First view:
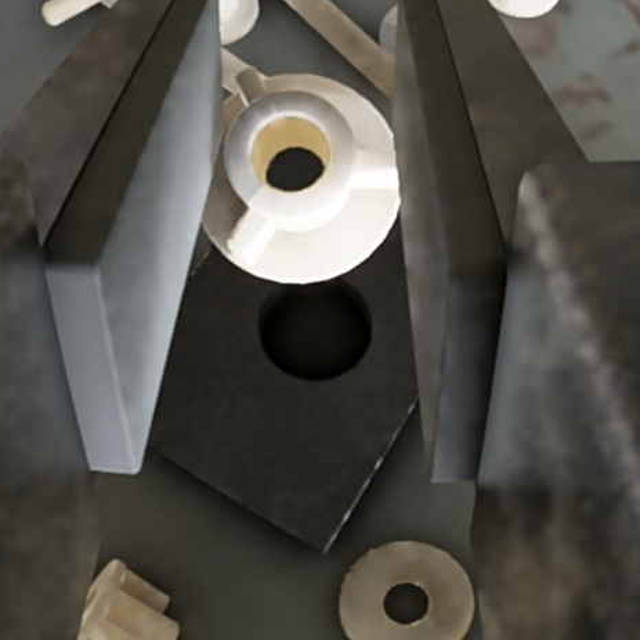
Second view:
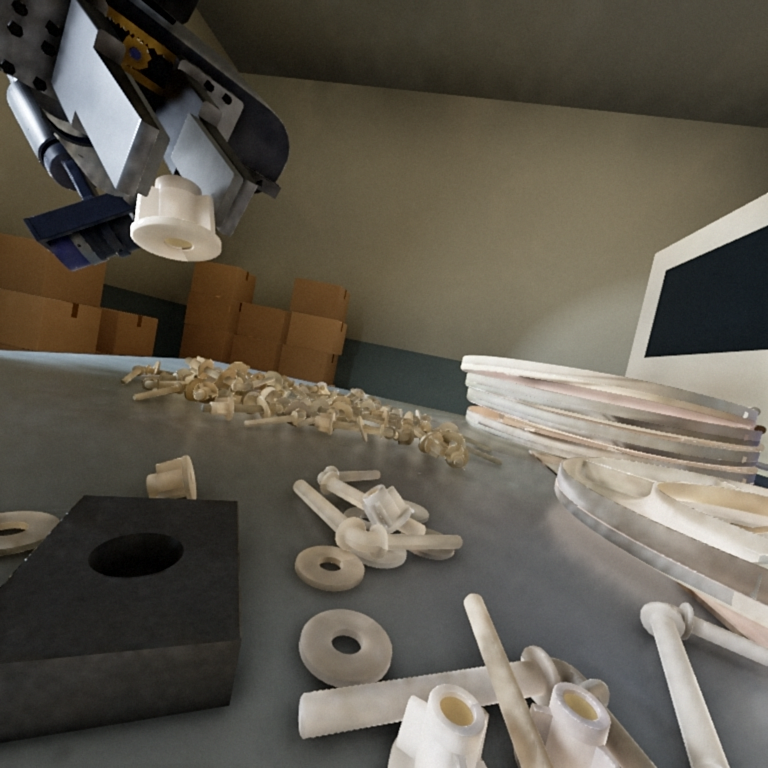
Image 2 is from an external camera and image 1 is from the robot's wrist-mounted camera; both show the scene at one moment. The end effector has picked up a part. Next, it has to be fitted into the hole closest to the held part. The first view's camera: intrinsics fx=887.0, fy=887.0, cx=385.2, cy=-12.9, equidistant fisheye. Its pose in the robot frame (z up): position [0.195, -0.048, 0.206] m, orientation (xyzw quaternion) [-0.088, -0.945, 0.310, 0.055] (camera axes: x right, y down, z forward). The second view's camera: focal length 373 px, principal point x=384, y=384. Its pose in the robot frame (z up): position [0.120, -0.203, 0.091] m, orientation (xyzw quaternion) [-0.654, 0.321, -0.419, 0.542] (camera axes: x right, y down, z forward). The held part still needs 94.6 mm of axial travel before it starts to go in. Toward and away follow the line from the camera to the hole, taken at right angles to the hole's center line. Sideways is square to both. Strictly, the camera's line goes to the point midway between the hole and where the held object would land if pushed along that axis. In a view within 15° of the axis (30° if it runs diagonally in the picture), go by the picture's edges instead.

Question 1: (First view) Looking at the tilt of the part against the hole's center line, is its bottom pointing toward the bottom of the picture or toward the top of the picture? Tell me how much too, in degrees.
up, 17 degrees
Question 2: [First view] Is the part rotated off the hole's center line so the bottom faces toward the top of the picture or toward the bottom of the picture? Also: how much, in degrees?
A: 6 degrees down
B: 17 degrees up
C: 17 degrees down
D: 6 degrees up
B
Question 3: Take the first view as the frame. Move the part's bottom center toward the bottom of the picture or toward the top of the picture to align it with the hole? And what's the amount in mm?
up, 7.6 mm
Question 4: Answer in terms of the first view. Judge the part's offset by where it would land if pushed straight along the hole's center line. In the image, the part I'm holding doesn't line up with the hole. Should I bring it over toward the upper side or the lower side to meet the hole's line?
upper
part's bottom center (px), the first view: x=296, y=178
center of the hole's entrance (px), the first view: x=314, y=325
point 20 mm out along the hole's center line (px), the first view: x=312, y=299
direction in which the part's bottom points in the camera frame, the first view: [-0.07, 0.34, 0.94]
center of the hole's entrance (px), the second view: x=138, y=553
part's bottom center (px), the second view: x=178, y=244
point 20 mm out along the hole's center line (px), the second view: x=149, y=490
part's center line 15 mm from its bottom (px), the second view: x=179, y=198
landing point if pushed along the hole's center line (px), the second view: x=129, y=542
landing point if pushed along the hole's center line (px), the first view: x=315, y=359
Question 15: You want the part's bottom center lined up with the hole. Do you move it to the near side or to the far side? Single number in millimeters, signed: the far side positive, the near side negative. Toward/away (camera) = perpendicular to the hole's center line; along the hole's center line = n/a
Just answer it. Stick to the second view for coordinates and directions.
-6.9
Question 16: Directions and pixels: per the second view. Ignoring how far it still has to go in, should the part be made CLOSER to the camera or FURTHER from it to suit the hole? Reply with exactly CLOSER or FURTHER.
CLOSER
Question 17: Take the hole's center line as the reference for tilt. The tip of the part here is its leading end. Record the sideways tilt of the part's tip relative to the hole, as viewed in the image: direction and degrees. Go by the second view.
Right, 7°
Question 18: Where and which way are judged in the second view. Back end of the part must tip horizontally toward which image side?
Right
